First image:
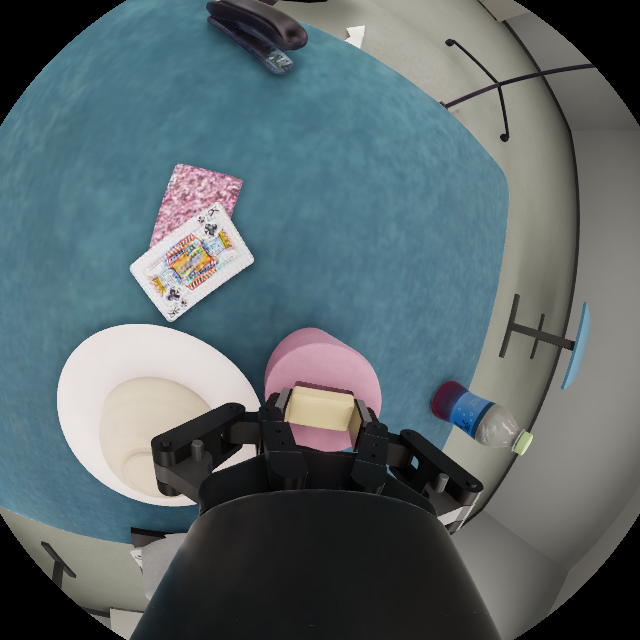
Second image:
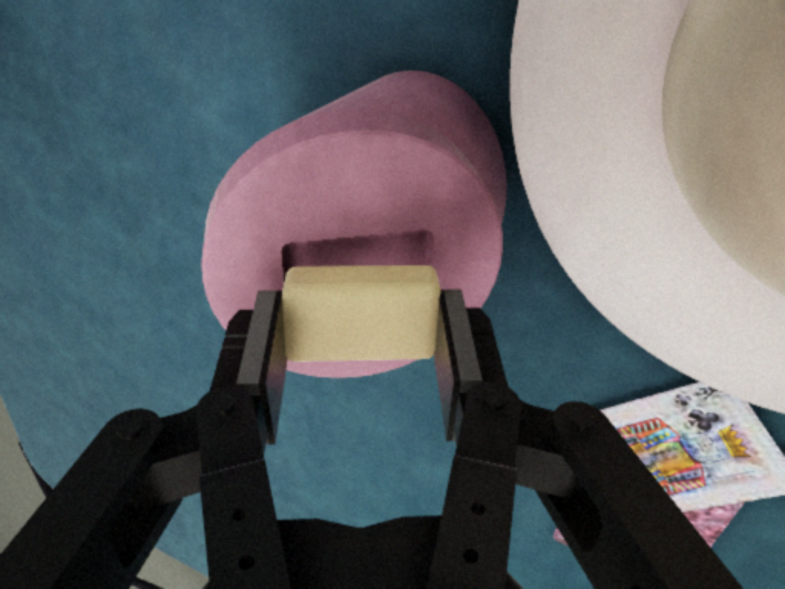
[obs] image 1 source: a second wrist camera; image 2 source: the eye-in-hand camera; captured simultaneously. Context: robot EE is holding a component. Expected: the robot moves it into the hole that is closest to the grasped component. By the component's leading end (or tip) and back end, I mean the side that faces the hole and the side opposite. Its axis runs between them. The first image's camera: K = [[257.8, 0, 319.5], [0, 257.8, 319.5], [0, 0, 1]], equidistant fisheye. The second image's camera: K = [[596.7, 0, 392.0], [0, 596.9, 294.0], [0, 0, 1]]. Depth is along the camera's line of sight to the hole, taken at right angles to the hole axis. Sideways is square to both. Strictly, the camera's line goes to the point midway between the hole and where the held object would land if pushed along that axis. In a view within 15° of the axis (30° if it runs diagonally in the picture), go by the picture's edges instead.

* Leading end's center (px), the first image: (321, 403)
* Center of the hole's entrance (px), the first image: (321, 402)
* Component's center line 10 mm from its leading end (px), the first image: (320, 410)
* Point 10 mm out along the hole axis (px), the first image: (319, 407)
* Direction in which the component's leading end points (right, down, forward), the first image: [0.04, -0.25, 0.97]
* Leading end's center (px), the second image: (361, 300)
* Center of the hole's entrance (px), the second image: (358, 273)
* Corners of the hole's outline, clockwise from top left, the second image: (277, 244), (434, 229), (429, 300), (287, 316)
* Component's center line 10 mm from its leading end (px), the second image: (361, 317)
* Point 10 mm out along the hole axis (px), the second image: (363, 294)
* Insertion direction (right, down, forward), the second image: [-0.18, -0.62, 0.76]
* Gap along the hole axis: 9.0 mm
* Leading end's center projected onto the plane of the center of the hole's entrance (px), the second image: (356, 281)
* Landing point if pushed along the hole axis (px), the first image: (322, 398)
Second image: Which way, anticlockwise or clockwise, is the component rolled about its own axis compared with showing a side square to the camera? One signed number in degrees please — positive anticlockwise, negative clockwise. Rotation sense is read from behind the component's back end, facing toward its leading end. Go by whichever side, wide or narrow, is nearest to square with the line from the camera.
1
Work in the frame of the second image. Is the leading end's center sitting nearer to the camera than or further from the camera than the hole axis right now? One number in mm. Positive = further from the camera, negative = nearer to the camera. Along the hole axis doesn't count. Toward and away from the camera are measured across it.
2.7
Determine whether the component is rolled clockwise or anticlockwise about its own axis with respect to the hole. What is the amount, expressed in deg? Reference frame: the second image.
1 deg clockwise
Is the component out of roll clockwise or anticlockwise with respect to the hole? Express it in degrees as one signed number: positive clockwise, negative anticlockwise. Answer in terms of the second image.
1
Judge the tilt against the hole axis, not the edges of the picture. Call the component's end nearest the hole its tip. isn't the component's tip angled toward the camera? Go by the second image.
no
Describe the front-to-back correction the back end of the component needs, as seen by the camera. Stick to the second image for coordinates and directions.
Leaning away from the camera
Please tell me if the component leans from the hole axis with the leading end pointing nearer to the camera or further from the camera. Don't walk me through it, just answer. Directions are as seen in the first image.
Nearer
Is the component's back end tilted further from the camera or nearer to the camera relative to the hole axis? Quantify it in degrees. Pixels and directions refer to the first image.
9 deg further
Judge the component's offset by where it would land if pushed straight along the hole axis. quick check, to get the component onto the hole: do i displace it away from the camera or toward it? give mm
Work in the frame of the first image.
away from the camera, 3.0 mm
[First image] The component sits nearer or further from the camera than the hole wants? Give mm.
Nearer, 3.0 mm.
